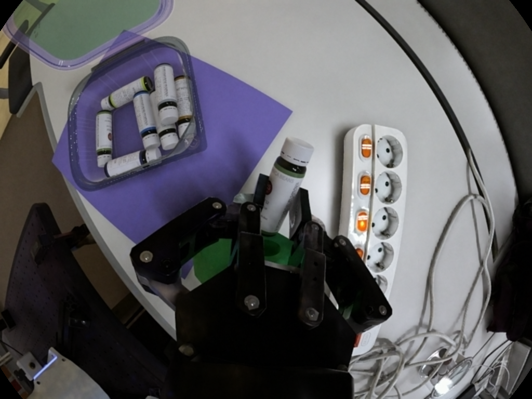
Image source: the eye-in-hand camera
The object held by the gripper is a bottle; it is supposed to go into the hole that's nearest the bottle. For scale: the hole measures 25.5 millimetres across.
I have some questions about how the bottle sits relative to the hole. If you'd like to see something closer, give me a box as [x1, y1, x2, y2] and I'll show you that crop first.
[220, 120, 370, 270]
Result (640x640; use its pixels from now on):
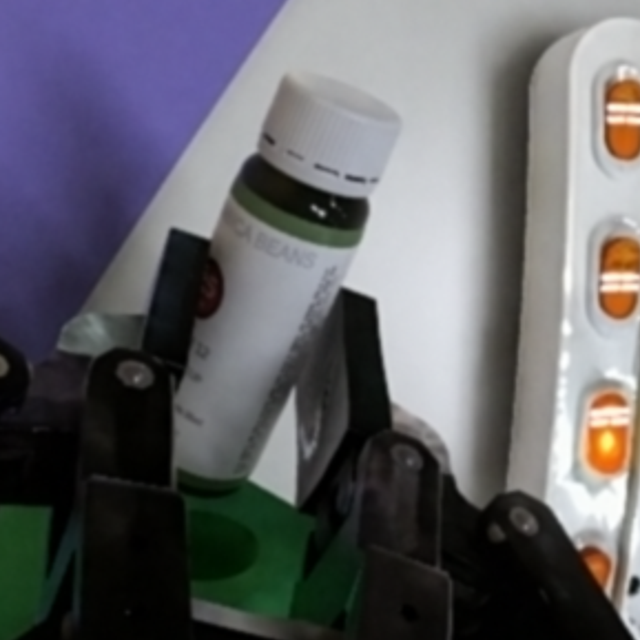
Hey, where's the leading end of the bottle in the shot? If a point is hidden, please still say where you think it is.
(189, 464)
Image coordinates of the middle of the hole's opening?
(194, 543)
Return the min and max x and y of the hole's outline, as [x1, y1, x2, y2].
[129, 509, 259, 581]
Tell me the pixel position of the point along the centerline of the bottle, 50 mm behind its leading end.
(282, 246)
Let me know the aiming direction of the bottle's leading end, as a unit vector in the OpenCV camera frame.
[-0.32, 0.82, 0.48]
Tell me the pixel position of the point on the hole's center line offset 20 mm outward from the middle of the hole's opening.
(202, 452)
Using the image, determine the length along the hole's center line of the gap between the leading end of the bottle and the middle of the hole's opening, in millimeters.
11.6 mm
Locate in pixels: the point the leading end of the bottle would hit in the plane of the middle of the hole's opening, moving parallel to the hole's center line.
(185, 513)
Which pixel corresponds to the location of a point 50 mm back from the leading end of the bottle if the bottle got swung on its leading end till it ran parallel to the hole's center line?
(210, 217)
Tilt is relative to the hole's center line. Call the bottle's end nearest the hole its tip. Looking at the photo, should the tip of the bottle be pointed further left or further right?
It should be pointed further right.
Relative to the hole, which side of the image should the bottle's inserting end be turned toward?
Right
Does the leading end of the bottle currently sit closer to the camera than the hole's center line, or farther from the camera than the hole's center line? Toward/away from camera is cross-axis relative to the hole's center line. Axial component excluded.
farther
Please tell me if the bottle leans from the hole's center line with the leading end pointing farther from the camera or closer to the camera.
farther
